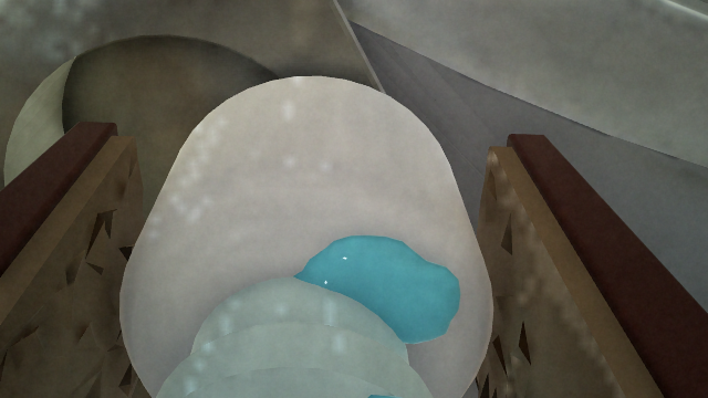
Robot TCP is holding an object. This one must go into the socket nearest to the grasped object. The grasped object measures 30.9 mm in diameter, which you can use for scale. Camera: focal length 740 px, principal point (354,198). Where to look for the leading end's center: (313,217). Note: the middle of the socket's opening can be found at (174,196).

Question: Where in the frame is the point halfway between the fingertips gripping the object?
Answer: (312,244)

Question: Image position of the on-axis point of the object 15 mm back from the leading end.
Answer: (309,292)

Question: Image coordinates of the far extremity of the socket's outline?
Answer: (167,331)

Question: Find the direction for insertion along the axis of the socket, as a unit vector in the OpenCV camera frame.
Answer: [-0.10, -0.41, 0.90]

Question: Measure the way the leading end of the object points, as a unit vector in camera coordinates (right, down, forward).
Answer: [-0.03, -0.42, 0.91]

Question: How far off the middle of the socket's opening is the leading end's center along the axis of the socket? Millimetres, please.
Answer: 4 mm

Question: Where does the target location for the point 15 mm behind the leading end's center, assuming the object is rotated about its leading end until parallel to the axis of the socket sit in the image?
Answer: (320,291)

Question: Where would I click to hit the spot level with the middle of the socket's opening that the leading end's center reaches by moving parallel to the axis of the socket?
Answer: (311,203)

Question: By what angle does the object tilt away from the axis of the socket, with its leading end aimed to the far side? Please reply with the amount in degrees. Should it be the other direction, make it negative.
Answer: -1

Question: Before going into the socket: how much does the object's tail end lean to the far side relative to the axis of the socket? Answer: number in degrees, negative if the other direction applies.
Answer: 1

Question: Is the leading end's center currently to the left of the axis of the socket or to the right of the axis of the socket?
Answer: Right

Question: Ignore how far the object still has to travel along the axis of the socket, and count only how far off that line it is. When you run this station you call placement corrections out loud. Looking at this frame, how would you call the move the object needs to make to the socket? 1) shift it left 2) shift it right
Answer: 1

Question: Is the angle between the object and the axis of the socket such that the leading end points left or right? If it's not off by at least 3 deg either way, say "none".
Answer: Right

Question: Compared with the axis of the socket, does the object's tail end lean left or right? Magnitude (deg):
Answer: 4 deg left
